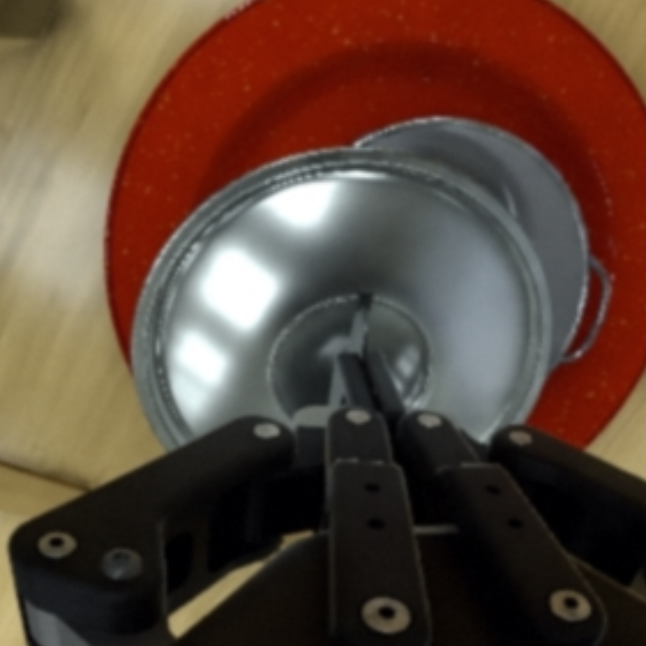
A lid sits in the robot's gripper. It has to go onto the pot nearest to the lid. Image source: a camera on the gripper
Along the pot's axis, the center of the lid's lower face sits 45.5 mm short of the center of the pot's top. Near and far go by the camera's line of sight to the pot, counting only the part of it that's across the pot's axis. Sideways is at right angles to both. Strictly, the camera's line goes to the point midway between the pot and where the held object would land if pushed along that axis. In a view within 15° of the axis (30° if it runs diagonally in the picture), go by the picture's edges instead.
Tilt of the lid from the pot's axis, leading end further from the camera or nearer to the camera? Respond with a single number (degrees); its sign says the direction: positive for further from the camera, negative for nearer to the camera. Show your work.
Leading end at x=347, y=357
10 mm back along its center line: x=352, y=374
If it were straight, that would be at x=351, y=371
The difference has a component of 3.3 px further from the camera
At about 3.32 px/mm, that's 3.3 / 3.32 = 1.0 mm
Its rear end leans asin(1.0 / 10) = 6° that way, so its leading end points nearer to the camera
=> -6
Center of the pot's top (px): x=441, y=288
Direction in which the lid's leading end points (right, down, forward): [-0.01, -0.41, 0.91]
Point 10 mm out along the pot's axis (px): x=448, y=297
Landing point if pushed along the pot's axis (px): x=333, y=306
